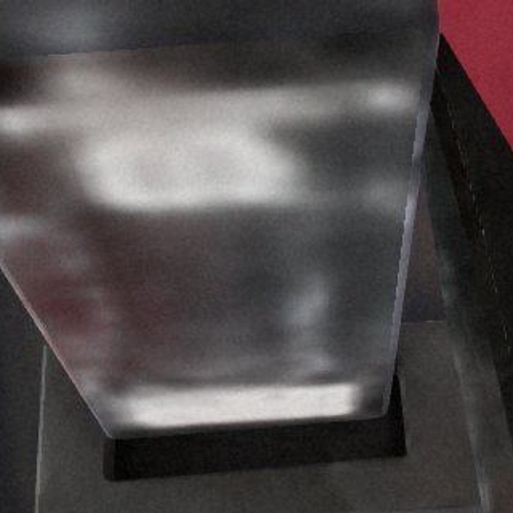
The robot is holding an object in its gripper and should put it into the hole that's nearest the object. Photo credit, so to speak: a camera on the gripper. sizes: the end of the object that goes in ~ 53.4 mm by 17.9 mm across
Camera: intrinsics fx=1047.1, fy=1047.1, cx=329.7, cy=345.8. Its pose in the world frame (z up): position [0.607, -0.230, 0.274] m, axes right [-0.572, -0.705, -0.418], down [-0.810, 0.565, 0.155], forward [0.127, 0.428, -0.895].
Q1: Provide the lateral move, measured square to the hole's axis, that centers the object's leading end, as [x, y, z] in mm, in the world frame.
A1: [-4.4, 0.3, 1.6]

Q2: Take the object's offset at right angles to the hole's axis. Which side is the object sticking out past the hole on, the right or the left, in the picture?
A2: left

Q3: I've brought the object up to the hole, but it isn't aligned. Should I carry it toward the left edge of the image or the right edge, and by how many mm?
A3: The right edge, 0.7 mm

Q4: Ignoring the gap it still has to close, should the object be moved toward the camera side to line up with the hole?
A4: Yes

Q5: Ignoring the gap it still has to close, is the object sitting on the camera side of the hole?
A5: No

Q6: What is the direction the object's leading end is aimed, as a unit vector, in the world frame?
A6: [-0.21, 0.61, -0.76]

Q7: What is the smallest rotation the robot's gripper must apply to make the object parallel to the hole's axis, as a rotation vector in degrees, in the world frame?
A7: [1, 1, 1]

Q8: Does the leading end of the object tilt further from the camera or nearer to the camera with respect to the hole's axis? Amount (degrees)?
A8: 1° further
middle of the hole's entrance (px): (255, 415)
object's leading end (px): (247, 390)
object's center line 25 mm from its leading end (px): (235, 337)
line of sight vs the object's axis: 21°
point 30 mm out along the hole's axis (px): (243, 351)
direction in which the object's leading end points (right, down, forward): [0.00, 0.40, 0.92]
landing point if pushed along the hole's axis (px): (248, 394)
